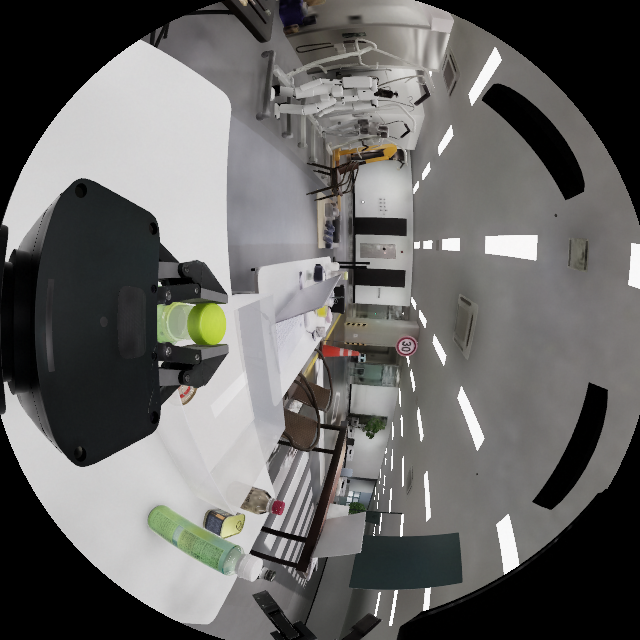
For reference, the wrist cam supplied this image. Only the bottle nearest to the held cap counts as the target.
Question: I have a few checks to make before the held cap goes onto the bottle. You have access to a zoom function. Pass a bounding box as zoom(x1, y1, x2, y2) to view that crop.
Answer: zoom(150, 280, 250, 380)
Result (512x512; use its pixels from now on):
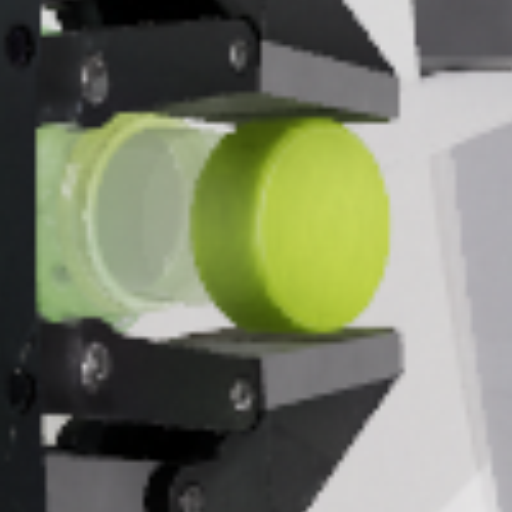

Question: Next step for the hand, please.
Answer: Swing the held cap's back end 4 degrees toward the bottom of the picture and 3 degrees away from the viewer, pivoting on its leading end. Shift the held cap 1.9 mm toward the viewer. Then slide it straight on.
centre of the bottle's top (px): (204, 218)
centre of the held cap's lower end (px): (267, 226)
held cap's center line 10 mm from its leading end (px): (317, 226)
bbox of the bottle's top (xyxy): [140, 128, 262, 306]
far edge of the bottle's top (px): (262, 223)
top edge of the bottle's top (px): (213, 128)
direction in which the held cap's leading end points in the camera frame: [-0.96, 0.02, 0.27]
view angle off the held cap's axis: 45 degrees
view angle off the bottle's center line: 45 degrees
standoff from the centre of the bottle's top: 11.2 mm
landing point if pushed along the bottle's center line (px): (213, 221)
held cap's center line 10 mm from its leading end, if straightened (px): (319, 231)
